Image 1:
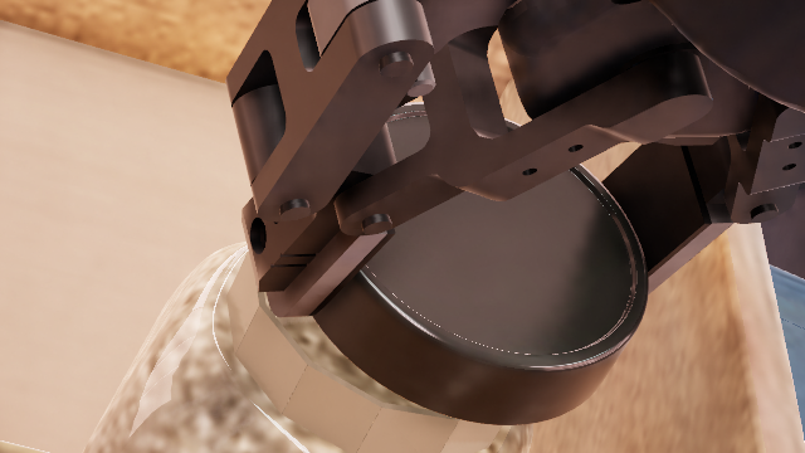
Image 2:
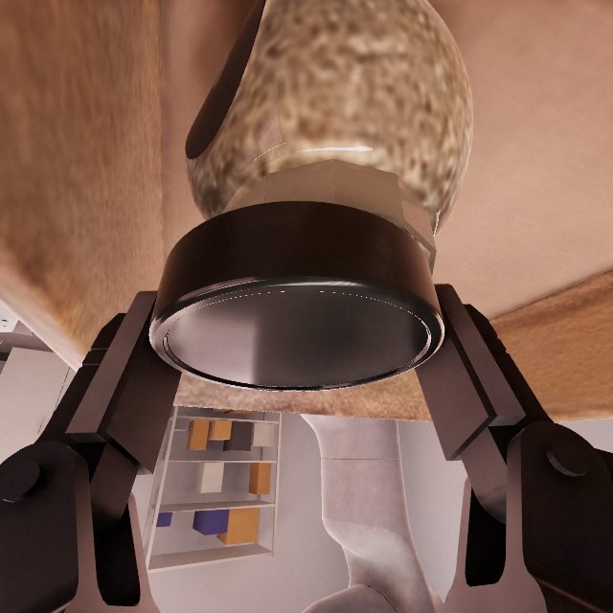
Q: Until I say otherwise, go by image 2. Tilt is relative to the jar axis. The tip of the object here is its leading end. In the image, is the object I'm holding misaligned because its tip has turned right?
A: No
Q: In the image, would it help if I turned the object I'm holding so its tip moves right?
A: Yes
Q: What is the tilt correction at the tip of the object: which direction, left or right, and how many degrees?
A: Right, 2.0°
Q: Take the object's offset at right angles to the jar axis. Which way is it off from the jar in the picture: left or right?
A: Left
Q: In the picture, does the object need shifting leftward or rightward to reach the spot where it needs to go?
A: It needs shifting rightward.
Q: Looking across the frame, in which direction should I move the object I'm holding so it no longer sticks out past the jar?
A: To the right.
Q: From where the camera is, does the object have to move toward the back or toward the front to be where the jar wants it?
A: back
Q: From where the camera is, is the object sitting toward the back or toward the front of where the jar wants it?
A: front
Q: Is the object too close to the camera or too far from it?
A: Too close
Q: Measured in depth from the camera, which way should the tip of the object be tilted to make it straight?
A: Toward the camera
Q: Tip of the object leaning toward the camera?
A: No
